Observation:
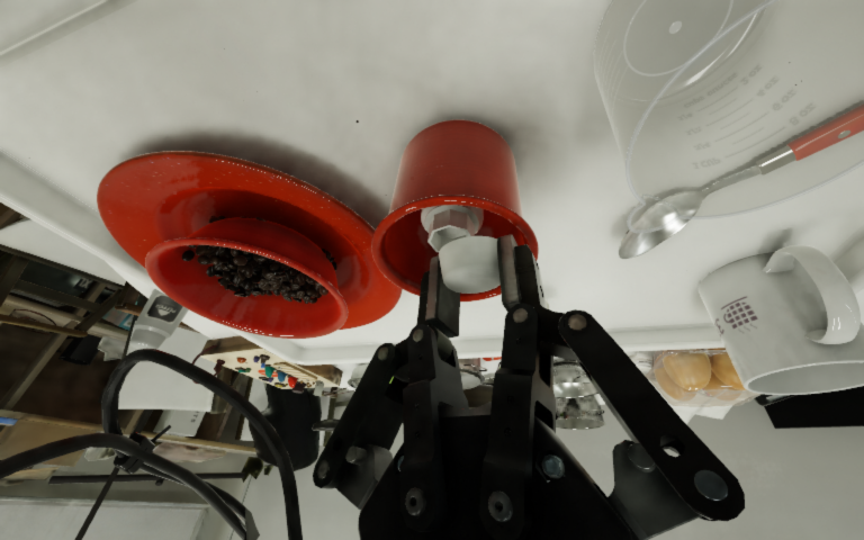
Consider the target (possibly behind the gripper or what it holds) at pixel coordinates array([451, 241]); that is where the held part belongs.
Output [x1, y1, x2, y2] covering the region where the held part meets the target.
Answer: [400, 140, 580, 320]
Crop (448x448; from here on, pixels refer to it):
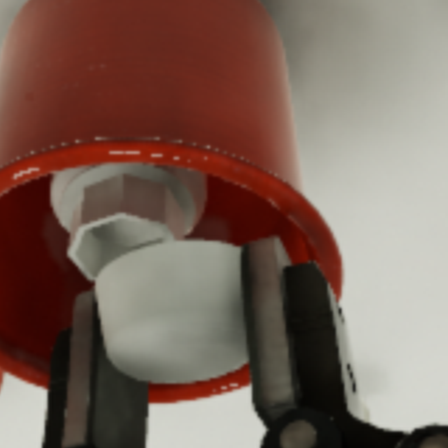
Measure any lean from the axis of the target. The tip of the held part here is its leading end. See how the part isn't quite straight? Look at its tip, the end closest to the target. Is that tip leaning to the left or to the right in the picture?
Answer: Left
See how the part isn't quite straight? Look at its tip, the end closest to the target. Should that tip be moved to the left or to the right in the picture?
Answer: Right
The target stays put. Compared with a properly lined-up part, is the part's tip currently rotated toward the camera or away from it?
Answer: The tip is rotated 12° toward the camera.
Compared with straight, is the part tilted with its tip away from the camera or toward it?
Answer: It's tilted with its tip toward the camera.
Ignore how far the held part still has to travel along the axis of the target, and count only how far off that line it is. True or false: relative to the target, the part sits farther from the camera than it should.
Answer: False
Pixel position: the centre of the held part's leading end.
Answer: (176, 281)
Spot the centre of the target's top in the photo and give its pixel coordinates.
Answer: (126, 253)
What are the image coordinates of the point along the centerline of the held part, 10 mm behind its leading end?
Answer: (181, 327)
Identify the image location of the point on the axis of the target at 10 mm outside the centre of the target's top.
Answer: (124, 287)
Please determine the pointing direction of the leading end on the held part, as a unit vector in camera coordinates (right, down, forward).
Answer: [-0.06, -0.91, 0.40]
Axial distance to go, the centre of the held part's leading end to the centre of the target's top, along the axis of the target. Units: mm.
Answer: 20.9 mm
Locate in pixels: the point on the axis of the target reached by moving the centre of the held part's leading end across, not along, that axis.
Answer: (122, 327)
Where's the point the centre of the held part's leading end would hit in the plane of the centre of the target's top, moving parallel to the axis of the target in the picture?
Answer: (176, 204)
